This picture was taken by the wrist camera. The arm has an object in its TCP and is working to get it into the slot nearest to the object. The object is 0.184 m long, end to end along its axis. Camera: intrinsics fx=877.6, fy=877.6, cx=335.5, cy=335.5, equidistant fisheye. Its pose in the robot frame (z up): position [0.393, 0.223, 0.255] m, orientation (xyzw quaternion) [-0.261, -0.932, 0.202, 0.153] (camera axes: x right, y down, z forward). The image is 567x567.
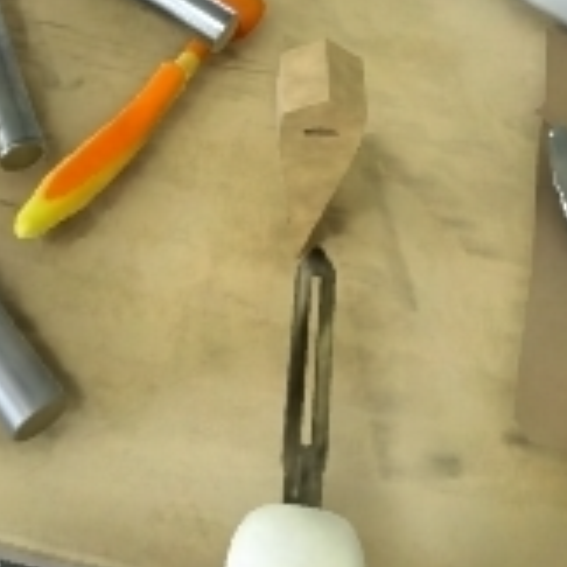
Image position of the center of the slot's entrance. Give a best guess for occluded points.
(322, 131)
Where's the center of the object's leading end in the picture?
(318, 246)
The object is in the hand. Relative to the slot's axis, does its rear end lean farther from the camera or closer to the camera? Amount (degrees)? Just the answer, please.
Closer, 5 degrees
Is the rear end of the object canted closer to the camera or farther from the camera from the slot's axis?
Closer
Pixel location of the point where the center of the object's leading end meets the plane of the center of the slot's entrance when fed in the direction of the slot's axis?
(313, 120)
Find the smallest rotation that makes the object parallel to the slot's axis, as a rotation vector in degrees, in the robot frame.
[-3, 2, 7]
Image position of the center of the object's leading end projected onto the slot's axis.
(327, 256)
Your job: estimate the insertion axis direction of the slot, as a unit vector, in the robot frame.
[-0.52, -0.85, 0.00]
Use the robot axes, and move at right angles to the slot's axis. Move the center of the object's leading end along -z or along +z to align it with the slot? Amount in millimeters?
-z, 4.4 mm
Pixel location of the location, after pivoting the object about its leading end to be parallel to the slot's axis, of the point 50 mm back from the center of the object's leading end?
(326, 436)
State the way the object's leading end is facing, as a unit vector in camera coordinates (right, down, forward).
[0.06, -0.85, 0.52]
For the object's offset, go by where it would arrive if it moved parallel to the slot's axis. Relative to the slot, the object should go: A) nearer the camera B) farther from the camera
B
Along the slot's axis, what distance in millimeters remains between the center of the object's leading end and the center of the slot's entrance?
41.4 mm
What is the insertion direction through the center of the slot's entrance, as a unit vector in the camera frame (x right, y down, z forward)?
[-0.04, -0.89, 0.46]
